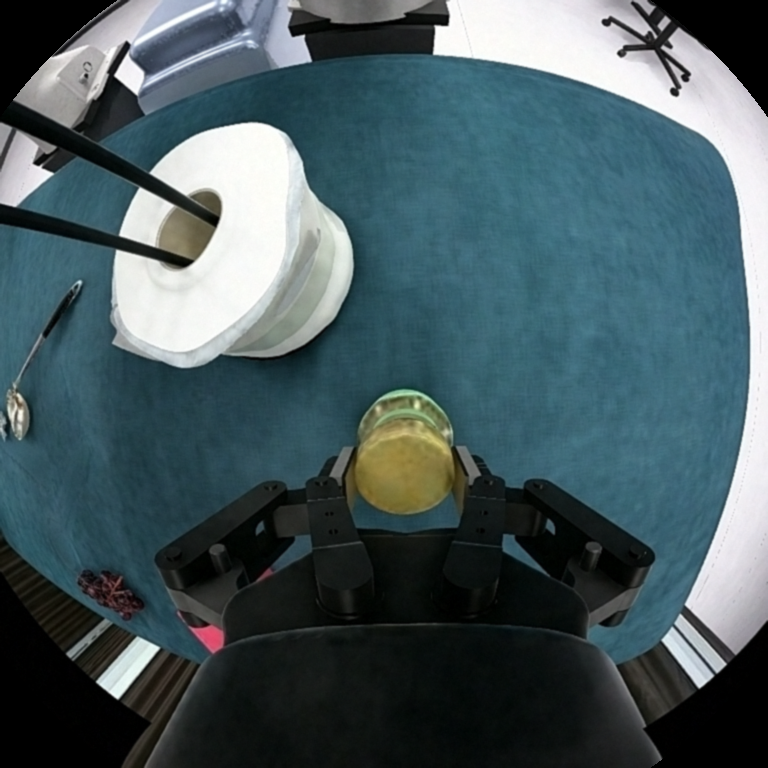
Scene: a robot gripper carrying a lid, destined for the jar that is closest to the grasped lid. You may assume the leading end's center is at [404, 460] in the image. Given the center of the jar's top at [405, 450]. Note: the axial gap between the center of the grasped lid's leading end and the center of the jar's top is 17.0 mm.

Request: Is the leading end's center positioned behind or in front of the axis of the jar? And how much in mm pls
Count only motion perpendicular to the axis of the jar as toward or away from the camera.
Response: 0 mm
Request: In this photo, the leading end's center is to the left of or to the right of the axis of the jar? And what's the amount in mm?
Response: left, 1 mm
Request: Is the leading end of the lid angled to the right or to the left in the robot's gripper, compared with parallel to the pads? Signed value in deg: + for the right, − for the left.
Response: 0
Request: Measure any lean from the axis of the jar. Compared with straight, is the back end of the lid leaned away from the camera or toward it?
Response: Away from the camera
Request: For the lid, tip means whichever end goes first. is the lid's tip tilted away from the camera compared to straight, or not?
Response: no
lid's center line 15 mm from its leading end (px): [404, 479]
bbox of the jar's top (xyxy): [367, 412, 443, 485]
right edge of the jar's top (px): [443, 449]
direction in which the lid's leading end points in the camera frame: [0.05, -0.36, 0.93]
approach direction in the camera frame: [0.06, -0.10, 0.99]
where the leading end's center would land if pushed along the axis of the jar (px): [404, 450]
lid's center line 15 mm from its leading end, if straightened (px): [404, 471]
